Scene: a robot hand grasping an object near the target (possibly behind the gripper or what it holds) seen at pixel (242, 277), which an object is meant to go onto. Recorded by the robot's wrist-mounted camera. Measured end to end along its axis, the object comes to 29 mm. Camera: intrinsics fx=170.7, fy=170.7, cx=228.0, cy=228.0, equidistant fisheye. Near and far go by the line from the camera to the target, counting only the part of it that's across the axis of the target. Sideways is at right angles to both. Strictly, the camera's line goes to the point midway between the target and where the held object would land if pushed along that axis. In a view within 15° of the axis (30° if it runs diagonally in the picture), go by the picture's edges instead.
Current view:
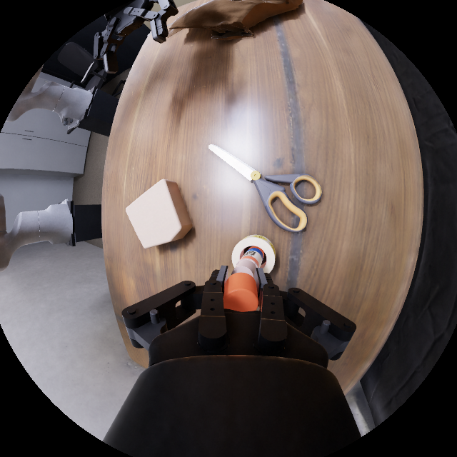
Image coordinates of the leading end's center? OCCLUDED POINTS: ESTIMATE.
[240, 285]

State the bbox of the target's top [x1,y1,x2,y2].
[231, 266, 253, 287]

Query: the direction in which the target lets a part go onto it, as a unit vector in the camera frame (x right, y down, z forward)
[0.29, -0.10, 0.95]

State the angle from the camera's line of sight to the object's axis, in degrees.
29

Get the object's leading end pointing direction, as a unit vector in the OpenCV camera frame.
[0.08, -0.17, 0.98]

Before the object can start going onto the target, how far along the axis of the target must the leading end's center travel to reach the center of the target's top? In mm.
27.6 mm

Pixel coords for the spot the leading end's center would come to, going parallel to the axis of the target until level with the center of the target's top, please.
[247, 274]

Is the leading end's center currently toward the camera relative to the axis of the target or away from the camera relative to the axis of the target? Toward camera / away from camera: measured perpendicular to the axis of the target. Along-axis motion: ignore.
toward
